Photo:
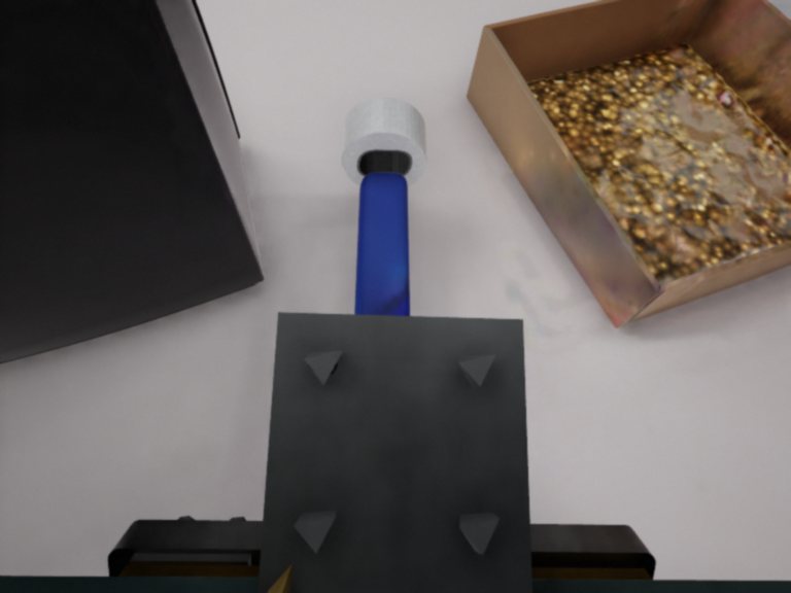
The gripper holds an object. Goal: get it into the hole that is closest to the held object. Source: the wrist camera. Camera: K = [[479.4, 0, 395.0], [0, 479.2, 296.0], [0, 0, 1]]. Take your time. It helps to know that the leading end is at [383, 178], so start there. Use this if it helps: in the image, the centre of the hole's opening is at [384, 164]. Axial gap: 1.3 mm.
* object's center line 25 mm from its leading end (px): [383, 228]
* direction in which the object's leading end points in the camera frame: [0.00, -0.88, 0.48]
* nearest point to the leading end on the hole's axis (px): [384, 167]
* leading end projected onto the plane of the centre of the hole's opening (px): [383, 175]
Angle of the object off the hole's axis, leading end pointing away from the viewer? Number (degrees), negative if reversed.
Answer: 1.2
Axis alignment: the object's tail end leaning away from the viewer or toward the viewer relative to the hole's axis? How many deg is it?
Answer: 1.2° toward
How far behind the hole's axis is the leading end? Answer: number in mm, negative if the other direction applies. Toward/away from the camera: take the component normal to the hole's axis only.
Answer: 6
